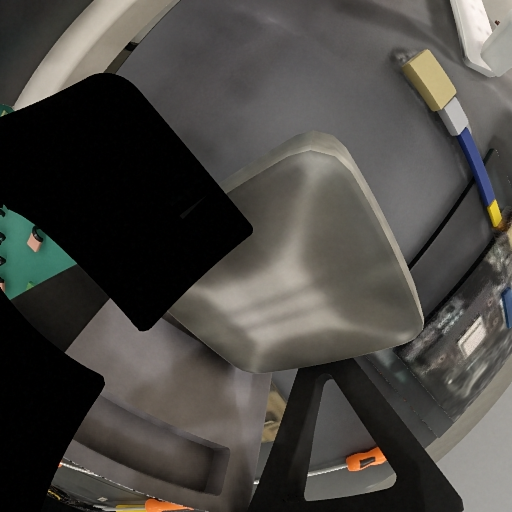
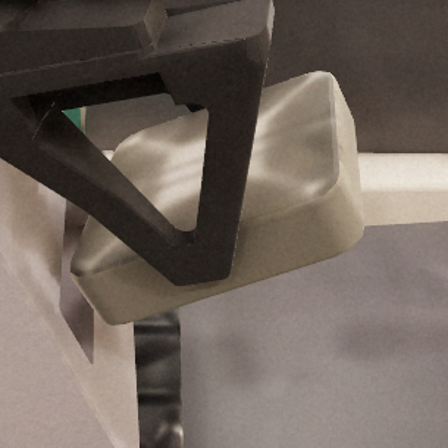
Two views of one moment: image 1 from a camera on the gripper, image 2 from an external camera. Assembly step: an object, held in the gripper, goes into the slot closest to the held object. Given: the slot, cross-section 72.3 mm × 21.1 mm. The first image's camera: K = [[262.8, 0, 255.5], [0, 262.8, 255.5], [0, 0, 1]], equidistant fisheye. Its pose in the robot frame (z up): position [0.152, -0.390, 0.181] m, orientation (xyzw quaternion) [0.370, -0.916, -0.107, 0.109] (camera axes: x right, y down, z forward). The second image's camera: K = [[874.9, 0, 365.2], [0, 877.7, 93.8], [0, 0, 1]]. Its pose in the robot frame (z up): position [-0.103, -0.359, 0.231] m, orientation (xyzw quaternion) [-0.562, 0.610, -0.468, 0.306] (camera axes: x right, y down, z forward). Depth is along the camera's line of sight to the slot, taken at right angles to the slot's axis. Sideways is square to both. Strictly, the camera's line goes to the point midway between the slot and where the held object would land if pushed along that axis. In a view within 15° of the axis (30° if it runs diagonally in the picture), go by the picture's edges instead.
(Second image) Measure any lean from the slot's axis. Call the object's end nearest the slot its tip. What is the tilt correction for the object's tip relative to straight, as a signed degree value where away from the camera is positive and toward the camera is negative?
-14.7°
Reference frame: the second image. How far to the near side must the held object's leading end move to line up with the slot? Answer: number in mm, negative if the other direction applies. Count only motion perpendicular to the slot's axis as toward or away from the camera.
-3.5
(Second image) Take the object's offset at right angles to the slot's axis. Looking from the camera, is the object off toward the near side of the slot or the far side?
Near side
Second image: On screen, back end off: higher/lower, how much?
Lower, 2.8°
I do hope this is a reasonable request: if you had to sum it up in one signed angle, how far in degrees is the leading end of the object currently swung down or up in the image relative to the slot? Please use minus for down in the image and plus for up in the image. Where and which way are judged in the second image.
+2.8°
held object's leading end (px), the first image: (197, 313)
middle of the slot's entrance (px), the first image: (190, 313)
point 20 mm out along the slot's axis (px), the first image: (213, 291)
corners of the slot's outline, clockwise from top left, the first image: (135, 251), (256, 335), (248, 370), (110, 281)
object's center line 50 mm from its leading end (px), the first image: (310, 273)
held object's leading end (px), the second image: (107, 226)
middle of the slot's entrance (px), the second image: (79, 259)
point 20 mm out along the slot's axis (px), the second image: (144, 233)
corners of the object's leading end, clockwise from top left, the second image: (114, 143), (142, 188), (98, 325), (62, 274)
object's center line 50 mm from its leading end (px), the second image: (265, 173)
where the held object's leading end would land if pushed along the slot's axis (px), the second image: (69, 241)
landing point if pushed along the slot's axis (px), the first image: (184, 324)
